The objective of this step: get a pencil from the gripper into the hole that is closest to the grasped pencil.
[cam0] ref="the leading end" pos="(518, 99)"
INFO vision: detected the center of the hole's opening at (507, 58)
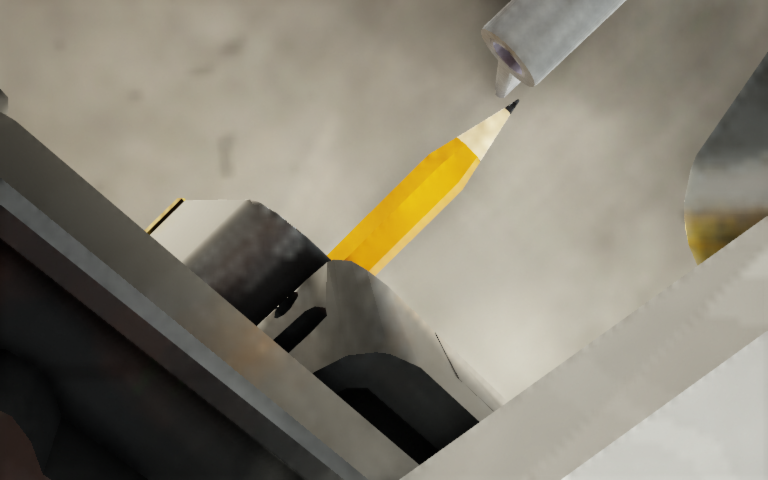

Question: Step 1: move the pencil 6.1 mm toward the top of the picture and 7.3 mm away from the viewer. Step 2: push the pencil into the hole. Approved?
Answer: Yes. It's already straight, so go ahead.
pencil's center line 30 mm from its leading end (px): (382, 234)
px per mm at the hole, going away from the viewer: 1.4
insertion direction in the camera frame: [0.73, -0.69, -0.02]
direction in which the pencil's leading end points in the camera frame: [0.71, -0.70, -0.04]
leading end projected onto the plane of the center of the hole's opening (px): (541, 78)
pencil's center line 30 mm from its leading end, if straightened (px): (379, 231)
